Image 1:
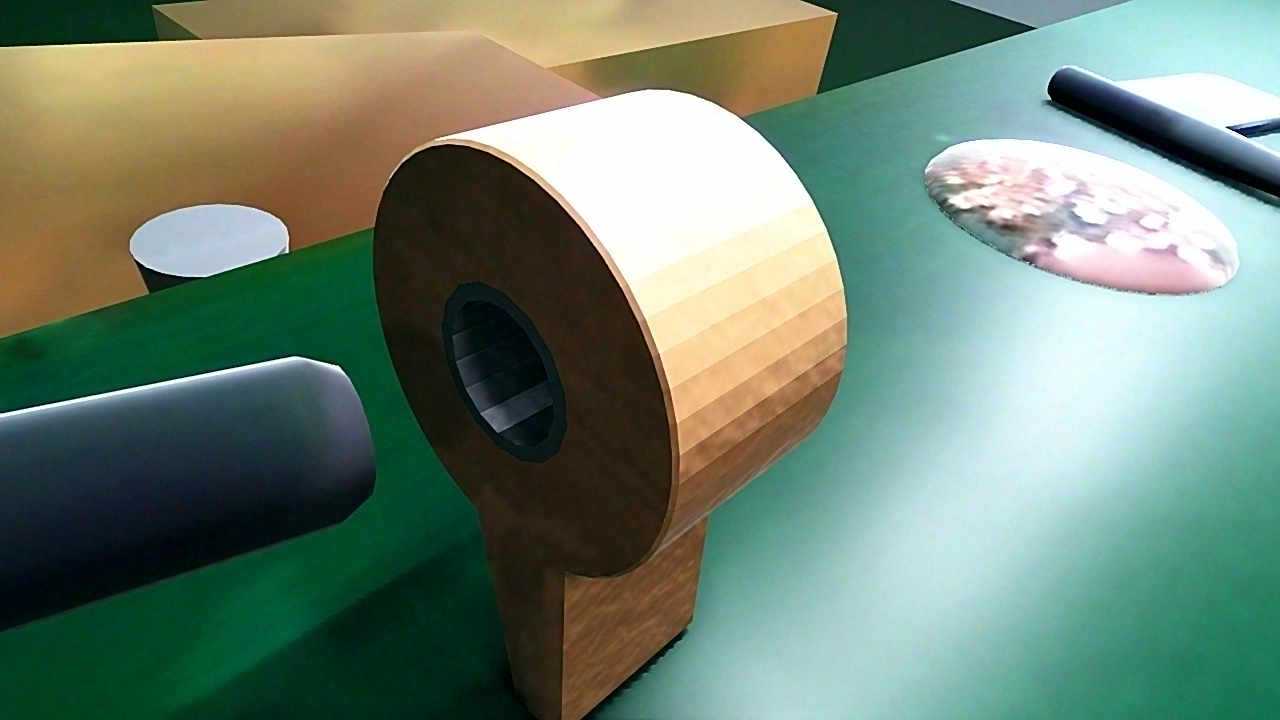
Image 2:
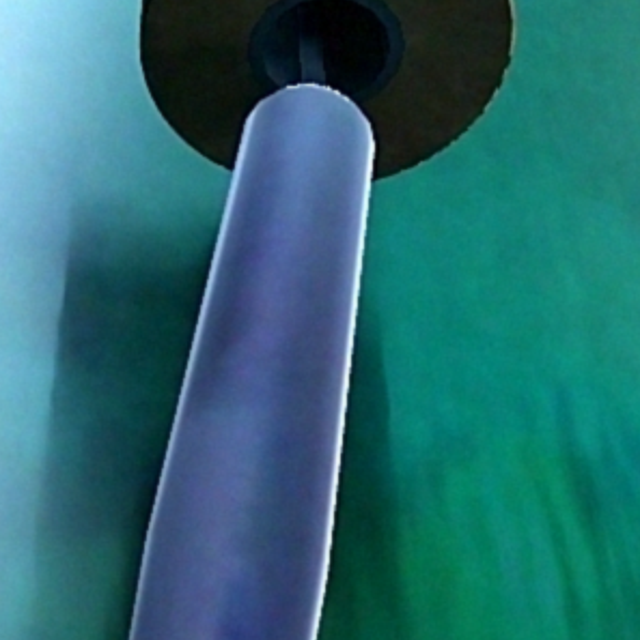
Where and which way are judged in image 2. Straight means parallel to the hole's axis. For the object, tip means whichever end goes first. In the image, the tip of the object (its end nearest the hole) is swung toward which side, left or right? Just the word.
right
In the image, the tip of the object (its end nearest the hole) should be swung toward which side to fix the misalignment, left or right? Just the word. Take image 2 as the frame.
left
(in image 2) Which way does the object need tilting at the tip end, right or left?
Left
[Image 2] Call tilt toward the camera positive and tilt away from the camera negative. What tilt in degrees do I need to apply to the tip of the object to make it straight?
+9°
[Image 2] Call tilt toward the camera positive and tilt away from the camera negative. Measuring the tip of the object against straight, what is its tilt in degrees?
-9°
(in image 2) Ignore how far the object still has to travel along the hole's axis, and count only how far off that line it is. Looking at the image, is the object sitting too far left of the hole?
Yes
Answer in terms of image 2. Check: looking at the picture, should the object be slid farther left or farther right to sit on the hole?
Farther right
